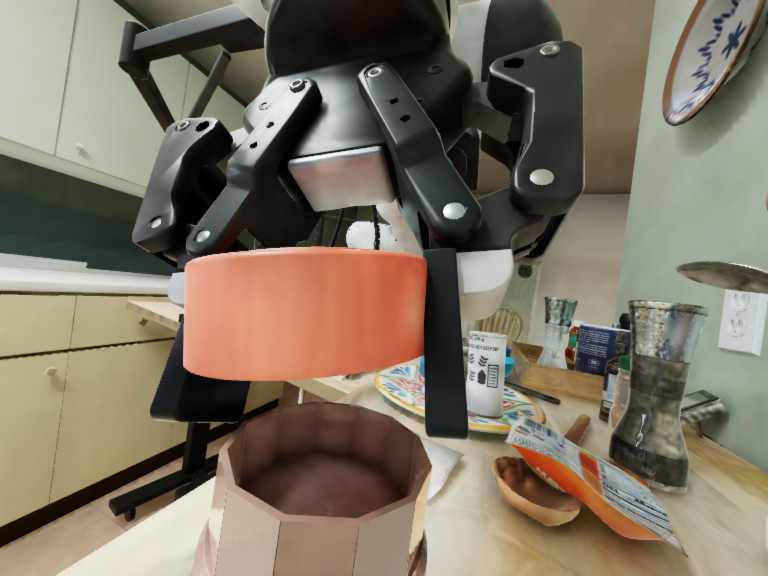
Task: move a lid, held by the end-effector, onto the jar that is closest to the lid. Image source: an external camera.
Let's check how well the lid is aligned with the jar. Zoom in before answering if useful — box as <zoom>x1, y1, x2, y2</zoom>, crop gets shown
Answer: <zoom>60, 100, 500, 540</zoom>
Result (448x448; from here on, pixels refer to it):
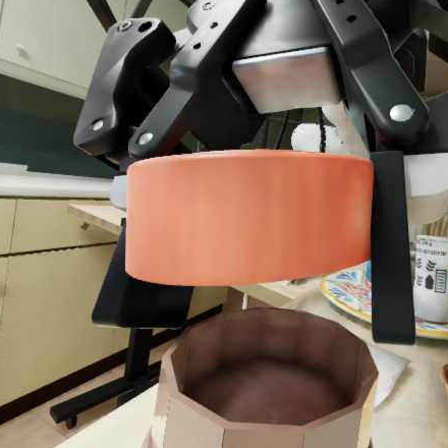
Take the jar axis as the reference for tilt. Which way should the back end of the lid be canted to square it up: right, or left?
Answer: It should be canted right.
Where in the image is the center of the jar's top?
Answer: (277, 348)
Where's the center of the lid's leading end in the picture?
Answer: (265, 249)
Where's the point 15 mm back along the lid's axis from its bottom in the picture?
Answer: (263, 187)
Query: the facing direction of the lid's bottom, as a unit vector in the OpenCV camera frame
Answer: [0.04, 1.00, -0.01]
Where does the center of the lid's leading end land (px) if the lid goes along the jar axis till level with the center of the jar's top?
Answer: (252, 346)
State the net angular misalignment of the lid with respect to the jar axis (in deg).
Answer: 10 degrees
